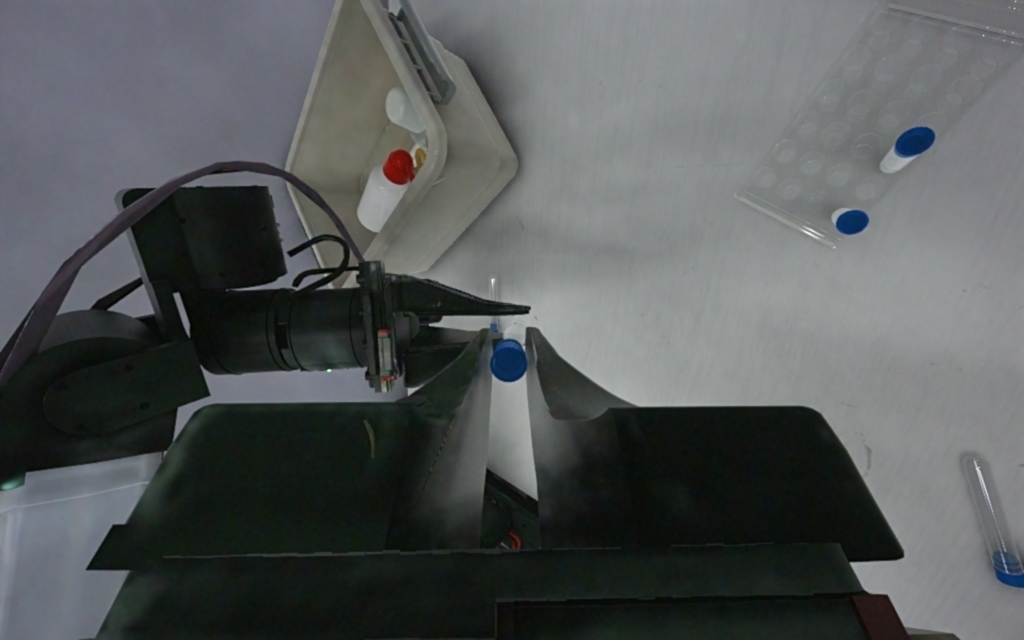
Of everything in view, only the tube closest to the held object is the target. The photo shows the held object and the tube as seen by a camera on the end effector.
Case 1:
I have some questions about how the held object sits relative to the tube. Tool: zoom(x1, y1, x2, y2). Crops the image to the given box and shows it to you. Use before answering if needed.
zoom(470, 290, 570, 390)
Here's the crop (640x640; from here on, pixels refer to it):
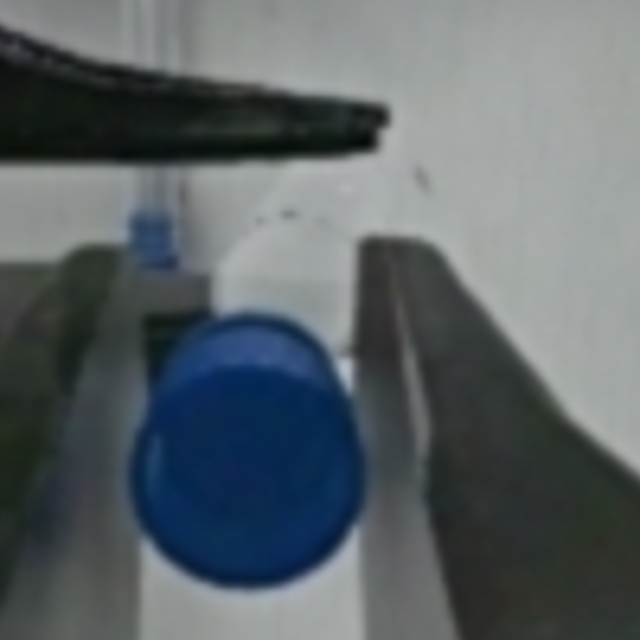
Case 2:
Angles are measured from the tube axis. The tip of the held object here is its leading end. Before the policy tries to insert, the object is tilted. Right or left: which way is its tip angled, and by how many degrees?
Left, 3.9 degrees
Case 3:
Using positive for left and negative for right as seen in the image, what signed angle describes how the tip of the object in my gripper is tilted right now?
3.9°
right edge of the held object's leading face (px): (341, 390)
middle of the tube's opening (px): (291, 292)
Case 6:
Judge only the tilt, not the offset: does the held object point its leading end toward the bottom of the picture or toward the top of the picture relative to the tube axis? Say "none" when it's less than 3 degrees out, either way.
up
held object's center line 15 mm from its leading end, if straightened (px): (229, 442)
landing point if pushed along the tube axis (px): (289, 304)
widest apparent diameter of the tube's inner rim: 150 px
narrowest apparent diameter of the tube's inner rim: 145 px
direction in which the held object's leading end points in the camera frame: [0.01, -0.20, 0.98]
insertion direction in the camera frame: [0.07, -0.10, 0.99]
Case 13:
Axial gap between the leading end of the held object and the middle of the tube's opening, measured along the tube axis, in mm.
Hard to tell from nearly end-on: about 23 to 41 mm. A side view would help.
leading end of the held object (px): (251, 391)
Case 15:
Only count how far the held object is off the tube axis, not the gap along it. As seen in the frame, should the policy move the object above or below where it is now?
Above
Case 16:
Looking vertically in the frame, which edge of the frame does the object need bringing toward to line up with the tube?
The top edge
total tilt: 6.9 degrees
